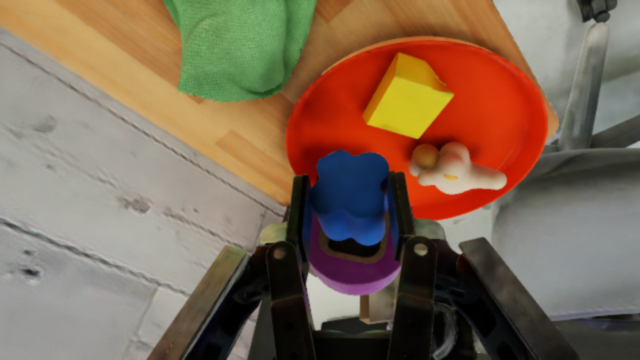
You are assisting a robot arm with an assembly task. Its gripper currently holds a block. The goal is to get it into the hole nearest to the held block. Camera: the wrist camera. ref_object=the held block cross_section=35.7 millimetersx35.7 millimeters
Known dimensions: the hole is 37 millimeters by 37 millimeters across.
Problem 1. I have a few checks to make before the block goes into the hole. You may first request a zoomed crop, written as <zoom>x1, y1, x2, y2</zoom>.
<zoom>280, 140, 420, 280</zoom>
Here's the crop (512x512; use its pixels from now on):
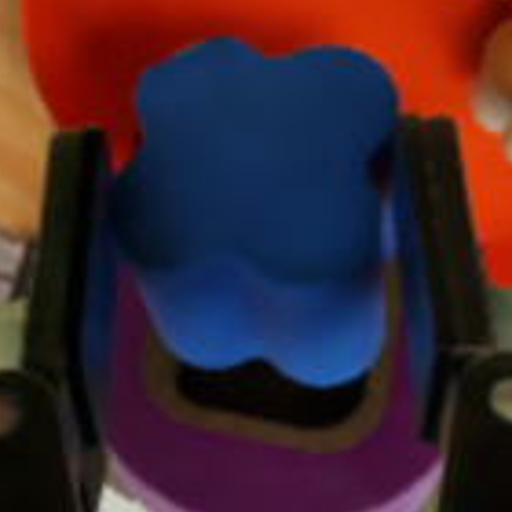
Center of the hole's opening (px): x=273, y=320
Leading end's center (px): x=277, y=270
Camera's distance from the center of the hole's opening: 22.7 cm
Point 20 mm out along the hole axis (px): x=272, y=279
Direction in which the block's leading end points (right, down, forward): [0.18, 0.48, 0.86]
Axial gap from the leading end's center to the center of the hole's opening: 32.5 mm
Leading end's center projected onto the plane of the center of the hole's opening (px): x=278, y=339
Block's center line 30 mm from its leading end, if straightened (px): x=276, y=185

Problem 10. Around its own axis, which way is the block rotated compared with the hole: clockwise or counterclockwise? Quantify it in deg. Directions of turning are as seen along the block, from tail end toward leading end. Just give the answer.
Counterclockwise, 1°

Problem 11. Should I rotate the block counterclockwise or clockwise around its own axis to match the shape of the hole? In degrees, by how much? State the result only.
Clockwise, 1°

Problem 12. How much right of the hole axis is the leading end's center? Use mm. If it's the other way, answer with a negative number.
0.8

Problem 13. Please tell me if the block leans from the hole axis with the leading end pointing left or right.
Right

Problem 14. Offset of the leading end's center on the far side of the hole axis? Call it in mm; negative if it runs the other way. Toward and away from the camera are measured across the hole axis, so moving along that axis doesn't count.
-3.6

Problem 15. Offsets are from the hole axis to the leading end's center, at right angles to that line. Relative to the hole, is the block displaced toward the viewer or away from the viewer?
Toward the viewer

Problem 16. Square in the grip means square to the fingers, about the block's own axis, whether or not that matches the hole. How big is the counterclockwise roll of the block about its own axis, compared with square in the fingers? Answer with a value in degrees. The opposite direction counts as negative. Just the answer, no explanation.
-12
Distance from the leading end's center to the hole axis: 3.7 mm
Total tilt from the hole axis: 4°
